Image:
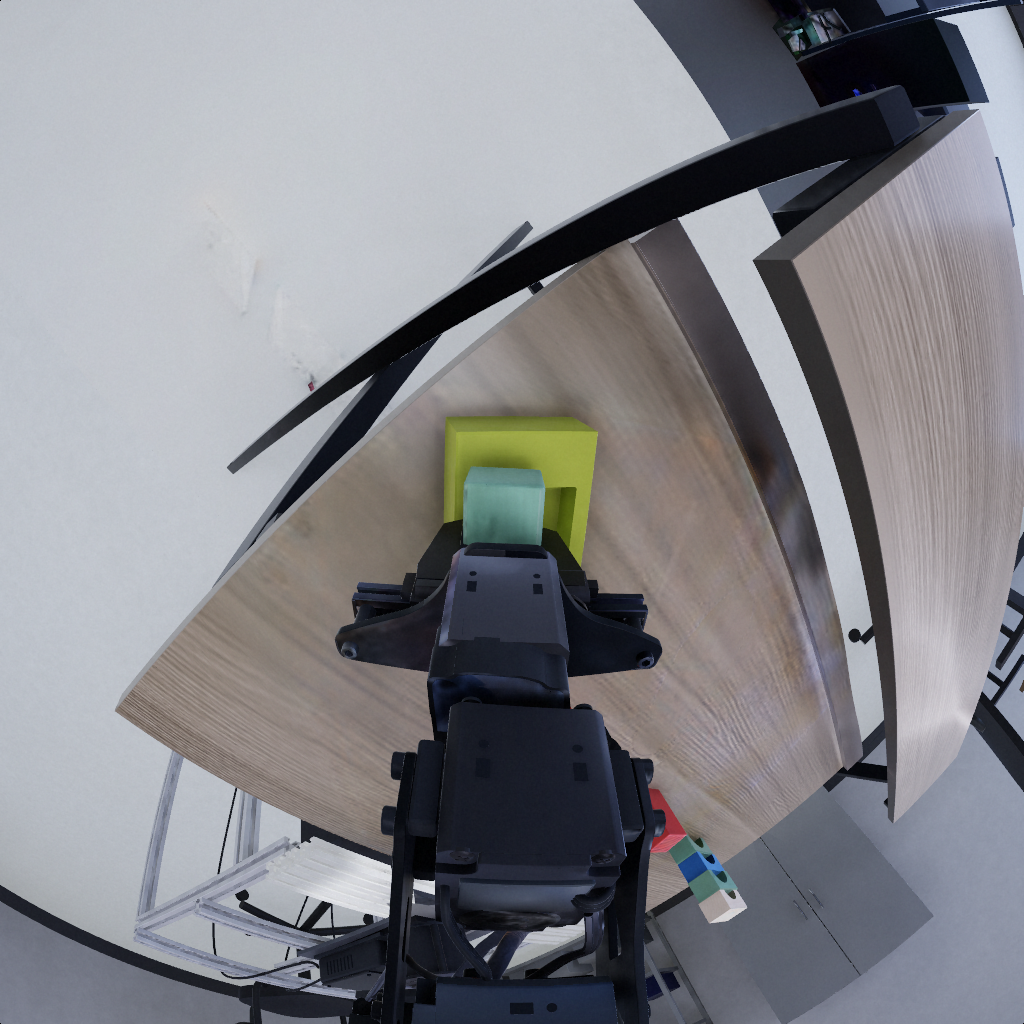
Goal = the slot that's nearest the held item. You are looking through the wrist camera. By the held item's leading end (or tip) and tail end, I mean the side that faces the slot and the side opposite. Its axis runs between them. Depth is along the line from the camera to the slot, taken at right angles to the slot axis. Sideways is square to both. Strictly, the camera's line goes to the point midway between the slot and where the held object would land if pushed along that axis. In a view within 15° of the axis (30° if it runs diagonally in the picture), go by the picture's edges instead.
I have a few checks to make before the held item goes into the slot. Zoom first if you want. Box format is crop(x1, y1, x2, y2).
crop(290, 330, 610, 650)
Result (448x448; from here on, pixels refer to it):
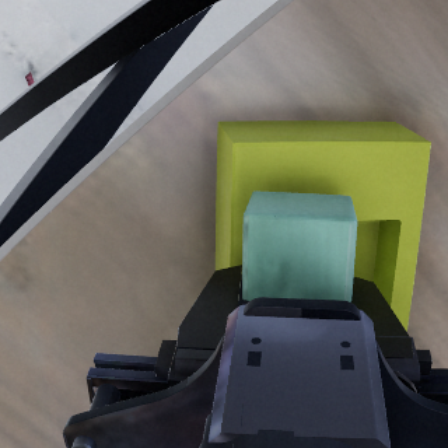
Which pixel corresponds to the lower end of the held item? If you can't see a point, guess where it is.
(297,291)
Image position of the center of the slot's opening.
(346,312)
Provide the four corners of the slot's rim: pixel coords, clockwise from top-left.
(305,222), (401,219), (380,387), (294,397)
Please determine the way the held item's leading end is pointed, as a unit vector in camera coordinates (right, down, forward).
[-0.01, -0.29, 0.96]
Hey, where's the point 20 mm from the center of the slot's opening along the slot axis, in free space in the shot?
(366,341)
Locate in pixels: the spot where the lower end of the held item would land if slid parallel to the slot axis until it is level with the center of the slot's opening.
(289,278)
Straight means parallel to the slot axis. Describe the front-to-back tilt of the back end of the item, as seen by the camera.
Leaning toward the camera
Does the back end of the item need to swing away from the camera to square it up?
Yes
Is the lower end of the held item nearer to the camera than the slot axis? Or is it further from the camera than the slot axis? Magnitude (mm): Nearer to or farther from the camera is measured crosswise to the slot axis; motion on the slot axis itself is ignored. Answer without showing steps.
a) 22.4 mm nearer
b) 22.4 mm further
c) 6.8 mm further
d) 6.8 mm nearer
a
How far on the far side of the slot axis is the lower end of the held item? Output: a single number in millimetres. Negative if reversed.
-22.4
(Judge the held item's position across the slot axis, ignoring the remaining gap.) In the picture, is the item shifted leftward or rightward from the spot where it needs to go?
It's shifted leftward.
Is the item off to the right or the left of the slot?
It's off to the left.
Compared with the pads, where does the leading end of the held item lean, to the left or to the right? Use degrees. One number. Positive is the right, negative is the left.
0
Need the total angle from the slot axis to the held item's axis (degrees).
17°
